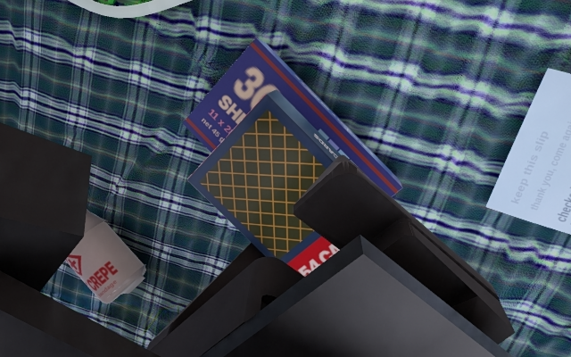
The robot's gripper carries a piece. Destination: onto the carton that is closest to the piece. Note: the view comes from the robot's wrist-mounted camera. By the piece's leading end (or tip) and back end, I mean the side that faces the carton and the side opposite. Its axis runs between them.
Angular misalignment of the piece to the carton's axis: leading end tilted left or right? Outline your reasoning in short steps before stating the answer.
Leading end at (300, 194)
10 mm back along its center line: (296, 202)
If it were straight, that would be at (297, 200)
The difference has a component of 1.0 px left
At about 2.06 px/mm, that's 1.0 / 2.06 = 0.5 mm
Its back end leans asin(0.5 / 10) = 3° that way, so its leading end points right
Answer: right

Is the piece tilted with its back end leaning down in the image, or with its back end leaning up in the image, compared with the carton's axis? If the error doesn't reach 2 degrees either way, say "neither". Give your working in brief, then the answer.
Leading end at (300, 194)
10 mm back along its center line: (296, 202)
If it were straight, that would be at (297, 200)
The difference has a component of 2.4 px down in the image
At about 2.01 px/mm, that's 2.4 / 2.01 = 1.2 mm
Its back end leans asin(1.2 / 10) = 7° that way, so its leading end points up in the image
Answer: down

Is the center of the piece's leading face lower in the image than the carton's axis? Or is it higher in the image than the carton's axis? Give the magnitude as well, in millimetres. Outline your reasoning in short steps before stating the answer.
Leading end at (300, 194), carton at (287, 154)
Gap along the axis ≈ 28.9 mm
Pushed straight on, it lands at (308, 181)
Its miss has a component of 26.6 px down in the image
Scale that way ≈ 1.72 px/mm
Offset = 26.6 / 1.72 = 15.5 mm
Answer: lower, 15.5 mm

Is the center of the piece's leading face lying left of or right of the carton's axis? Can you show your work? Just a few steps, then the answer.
Leading end at (300, 194), carton at (287, 154)
Gap along the axis ≈ 28.9 mm
Pushed straight on, it lands at (308, 181)
Its miss has a component of 20.9 px right
Scale that way ≈ 1.73 px/mm
Offset = 20.9 / 1.73 = 12.1 mm
Answer: right

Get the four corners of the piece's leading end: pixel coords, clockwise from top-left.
(276, 87), (408, 223), (322, 286), (202, 168)

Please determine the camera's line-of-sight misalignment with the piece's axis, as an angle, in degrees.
25 degrees

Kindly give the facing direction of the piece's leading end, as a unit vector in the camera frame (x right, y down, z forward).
[0.24, -0.33, 0.91]
